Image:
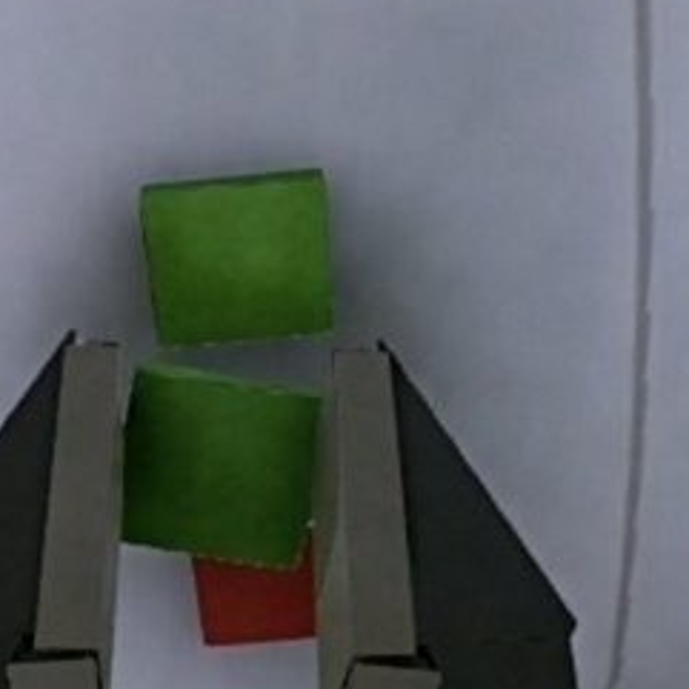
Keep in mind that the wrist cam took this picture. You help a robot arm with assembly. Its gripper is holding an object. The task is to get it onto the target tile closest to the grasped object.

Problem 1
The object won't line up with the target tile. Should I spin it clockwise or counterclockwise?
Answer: Spin it 17° counterclockwise.

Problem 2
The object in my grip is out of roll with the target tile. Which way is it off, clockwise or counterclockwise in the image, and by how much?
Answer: Clockwise, by 17°.

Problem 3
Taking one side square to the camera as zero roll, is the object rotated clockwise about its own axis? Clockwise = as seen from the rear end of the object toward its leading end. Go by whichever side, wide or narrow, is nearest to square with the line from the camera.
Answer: yes

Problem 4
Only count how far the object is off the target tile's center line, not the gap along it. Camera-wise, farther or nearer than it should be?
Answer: Farther

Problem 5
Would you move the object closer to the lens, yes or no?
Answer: Yes

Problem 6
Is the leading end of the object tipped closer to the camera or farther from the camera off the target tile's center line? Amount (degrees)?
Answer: farther, 9°

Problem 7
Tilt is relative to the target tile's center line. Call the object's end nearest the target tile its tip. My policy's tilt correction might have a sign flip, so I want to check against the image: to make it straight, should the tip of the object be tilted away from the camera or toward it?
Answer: The tip should be tilted toward the camera.

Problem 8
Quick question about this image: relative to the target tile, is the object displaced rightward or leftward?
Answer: It's displaced leftward.

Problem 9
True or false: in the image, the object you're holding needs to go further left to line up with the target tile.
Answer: False

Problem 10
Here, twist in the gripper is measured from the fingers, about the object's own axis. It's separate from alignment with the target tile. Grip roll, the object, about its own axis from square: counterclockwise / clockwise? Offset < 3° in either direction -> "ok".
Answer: clockwise

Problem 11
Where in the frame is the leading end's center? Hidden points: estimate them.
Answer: (219, 463)

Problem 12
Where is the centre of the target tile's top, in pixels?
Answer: (239, 266)

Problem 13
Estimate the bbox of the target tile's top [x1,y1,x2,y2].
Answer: [136, 174, 335, 351]

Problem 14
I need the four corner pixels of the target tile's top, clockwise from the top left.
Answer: (136, 193), (327, 174), (335, 334), (157, 351)

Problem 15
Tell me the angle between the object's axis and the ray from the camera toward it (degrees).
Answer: 31°

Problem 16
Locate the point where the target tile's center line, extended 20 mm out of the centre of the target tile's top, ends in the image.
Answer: (246, 346)

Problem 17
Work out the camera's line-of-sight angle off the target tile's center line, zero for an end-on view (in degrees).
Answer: 30°

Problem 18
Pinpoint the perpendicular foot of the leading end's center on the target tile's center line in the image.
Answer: (248, 377)

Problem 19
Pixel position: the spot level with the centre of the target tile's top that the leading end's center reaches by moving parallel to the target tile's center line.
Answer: (215, 346)
